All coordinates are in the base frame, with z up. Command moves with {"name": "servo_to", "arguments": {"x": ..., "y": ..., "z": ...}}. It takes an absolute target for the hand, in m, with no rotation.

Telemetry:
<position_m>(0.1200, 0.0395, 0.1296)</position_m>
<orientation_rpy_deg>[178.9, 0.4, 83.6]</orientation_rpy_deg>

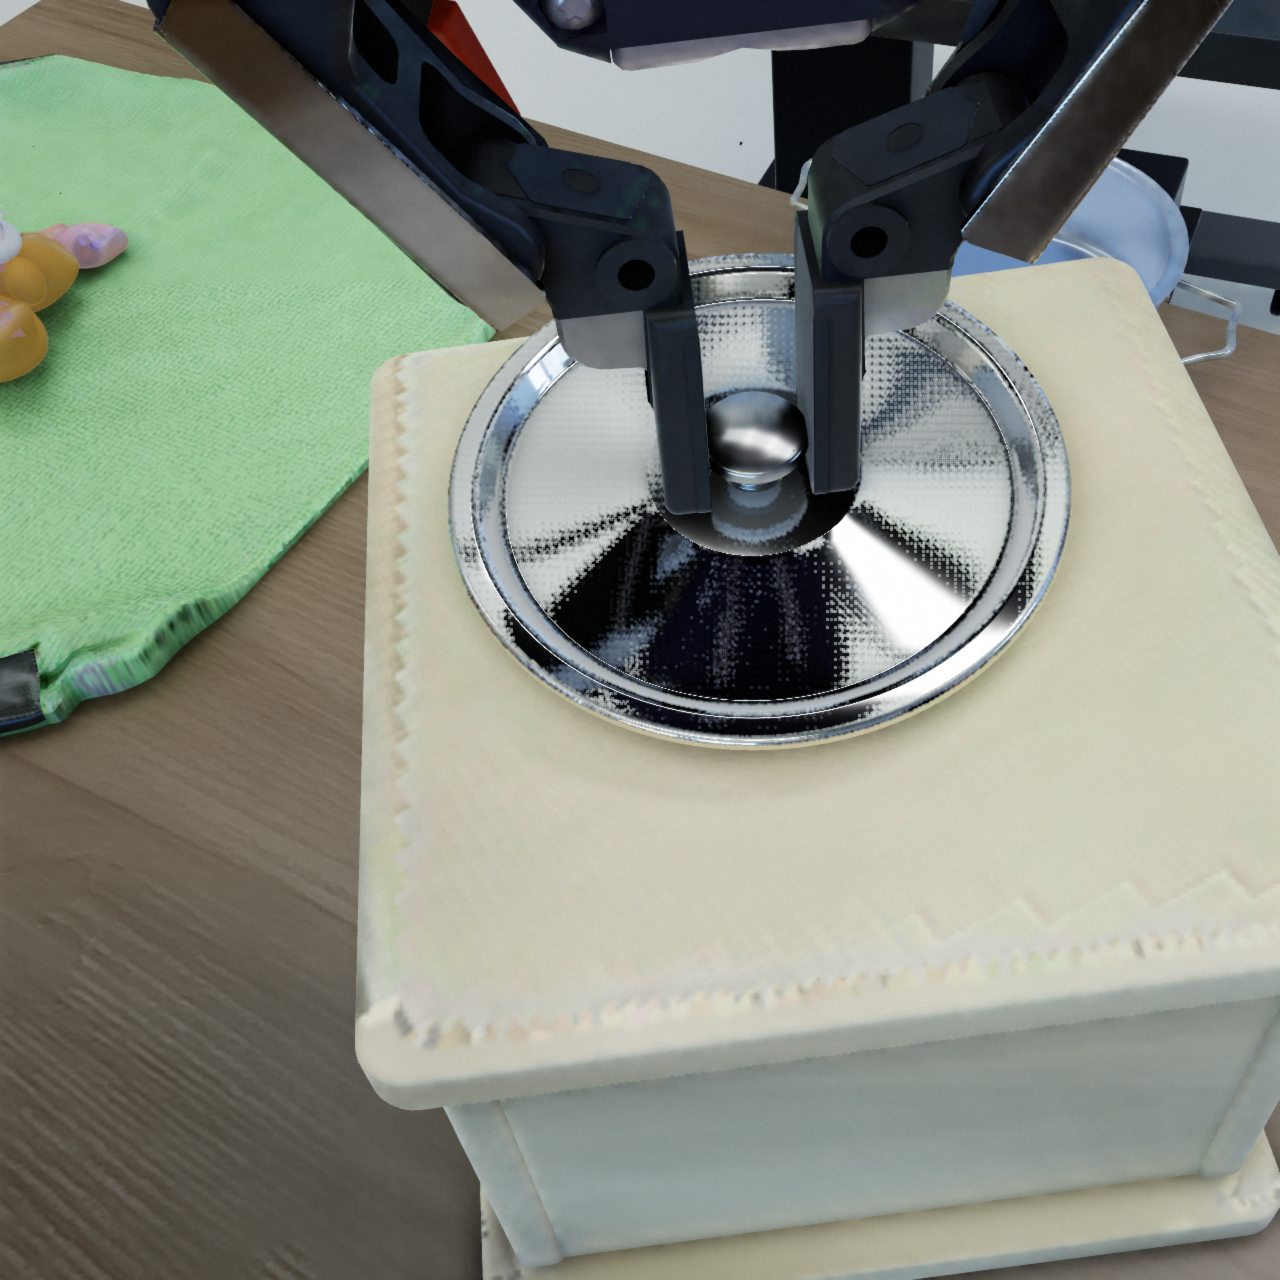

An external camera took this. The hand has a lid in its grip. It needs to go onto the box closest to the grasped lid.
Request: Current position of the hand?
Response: (0.1200, 0.0395, 0.1296)

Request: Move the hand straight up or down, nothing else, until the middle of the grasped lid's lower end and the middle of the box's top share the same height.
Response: {"name": "servo_to", "arguments": {"x": 0.1200, "y": 0.0395, "z": 0.1167}}
